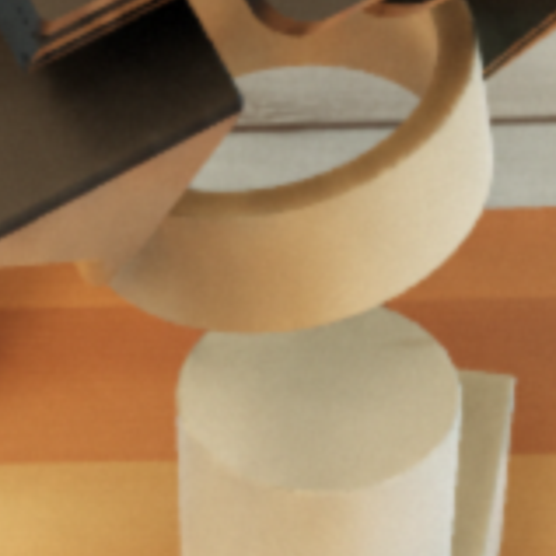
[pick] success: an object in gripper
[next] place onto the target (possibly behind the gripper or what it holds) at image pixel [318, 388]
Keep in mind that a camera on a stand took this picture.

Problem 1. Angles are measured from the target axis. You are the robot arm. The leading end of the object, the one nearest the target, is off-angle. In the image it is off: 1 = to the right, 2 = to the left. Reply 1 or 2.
1
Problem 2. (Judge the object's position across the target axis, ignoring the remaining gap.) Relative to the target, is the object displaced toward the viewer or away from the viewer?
Away from the viewer
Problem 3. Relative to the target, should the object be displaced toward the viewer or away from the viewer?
Toward the viewer
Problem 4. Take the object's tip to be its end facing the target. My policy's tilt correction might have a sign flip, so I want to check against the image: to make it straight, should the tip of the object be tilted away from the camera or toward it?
The tip should be tilted toward the camera.
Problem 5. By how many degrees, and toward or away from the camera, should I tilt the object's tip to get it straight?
3 degrees, toward the camera.
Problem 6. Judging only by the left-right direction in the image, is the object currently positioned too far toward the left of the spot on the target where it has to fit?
Yes
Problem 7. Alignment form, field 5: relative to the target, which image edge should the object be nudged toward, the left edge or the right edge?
Right edge
